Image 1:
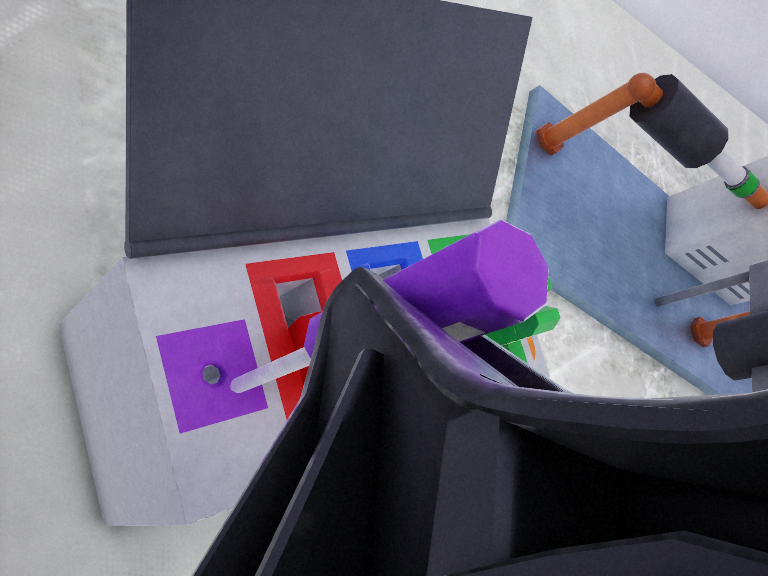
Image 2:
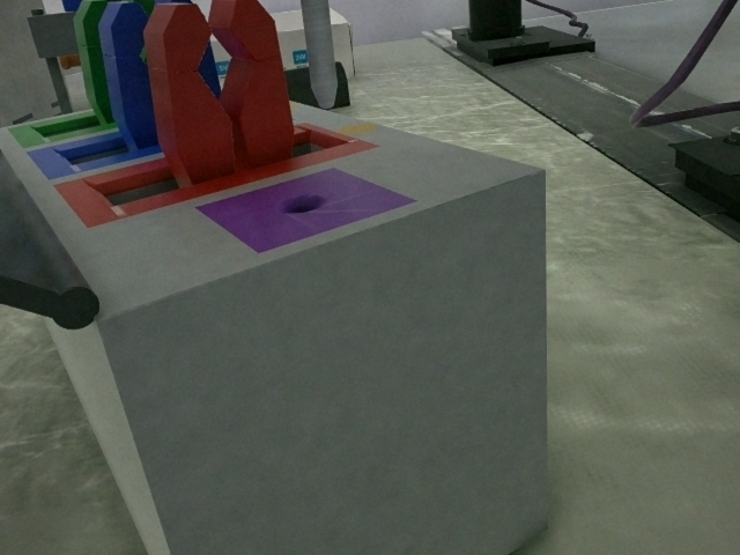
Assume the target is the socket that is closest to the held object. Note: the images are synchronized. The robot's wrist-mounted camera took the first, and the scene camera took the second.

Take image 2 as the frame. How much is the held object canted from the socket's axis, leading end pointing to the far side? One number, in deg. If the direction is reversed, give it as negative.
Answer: 3.3
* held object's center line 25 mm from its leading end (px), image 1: (263, 374)

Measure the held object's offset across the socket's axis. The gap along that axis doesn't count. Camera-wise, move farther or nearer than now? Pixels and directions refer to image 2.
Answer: Nearer
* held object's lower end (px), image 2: (326, 107)
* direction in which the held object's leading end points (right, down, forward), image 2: [0.09, 0.87, 0.48]
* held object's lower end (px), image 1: (233, 387)
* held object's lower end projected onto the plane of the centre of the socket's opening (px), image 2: (339, 197)
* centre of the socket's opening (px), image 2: (301, 204)
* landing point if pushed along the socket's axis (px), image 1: (211, 395)
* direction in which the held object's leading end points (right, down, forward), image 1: [-0.53, 0.27, 0.80]
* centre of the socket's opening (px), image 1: (213, 373)
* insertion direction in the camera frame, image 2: [0.11, 0.90, 0.43]
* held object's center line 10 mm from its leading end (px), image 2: (320, 54)

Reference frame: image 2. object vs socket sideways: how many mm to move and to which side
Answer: 8 mm, left

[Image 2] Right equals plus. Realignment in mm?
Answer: -8 mm
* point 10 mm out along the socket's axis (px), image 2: (293, 156)

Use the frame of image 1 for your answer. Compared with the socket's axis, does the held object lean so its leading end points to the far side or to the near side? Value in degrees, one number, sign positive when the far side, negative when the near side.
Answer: 3.4
